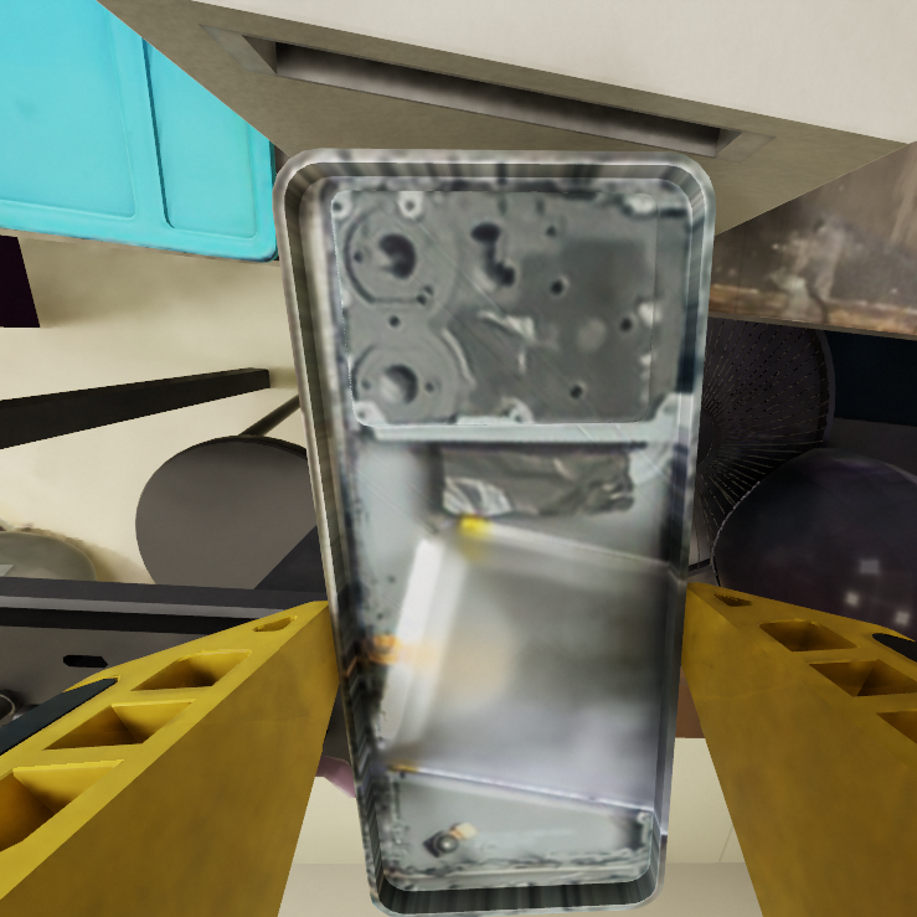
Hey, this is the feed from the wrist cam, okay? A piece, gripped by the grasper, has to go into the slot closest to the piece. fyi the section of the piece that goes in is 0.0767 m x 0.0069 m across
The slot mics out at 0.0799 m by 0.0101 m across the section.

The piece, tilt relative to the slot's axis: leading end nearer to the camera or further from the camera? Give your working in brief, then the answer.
If it were straight, the piece would be seen about 72° from end-on
It's seen about 66° from end-on
Its tail end leans 72 - 66 = 6° nearer to the camera, so its leading end points further from the camera
So: further

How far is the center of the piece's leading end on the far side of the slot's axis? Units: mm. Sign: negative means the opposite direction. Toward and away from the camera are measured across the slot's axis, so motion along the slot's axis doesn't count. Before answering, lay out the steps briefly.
Leading end at (499, 159), slot at (506, 103)
Gap along the axis ≈ 8.4 mm
Pushed straight in, it lands at (504, 102)
Its miss has a component of 0.5 px nearer to the camera
Scale that way ≈ 3.05 px/mm
Offset = 0.5 / 3.05 = 0.2 mm
So: -0.2

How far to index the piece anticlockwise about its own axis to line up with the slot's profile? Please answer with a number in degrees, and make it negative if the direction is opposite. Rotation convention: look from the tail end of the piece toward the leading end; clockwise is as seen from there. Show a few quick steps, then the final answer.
Across its leading end, its midline runs from (301, 157) to (688, 162)
Matched to the slot, that would run from (300, 156) to (688, 163)
So it's rolled about 0°
So: 0

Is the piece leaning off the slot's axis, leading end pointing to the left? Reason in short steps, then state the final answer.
Leading end at (499, 159)
50 mm back along its center line: (506, 440)
If it were straight, that would be at (474, 434)
The difference has a component of 32.0 px to the right
At about 4.81 px/mm, that's 32.0 / 4.81 = 6.7 mm
Its tail end leans asin(6.7 / 50) = 8° that way, so its leading end points to the left
So: yes
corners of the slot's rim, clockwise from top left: (241, 34), (742, 132), (714, 156), (277, 74)
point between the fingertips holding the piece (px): (511, 610)
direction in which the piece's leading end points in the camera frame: [-0.01, -0.97, -0.22]
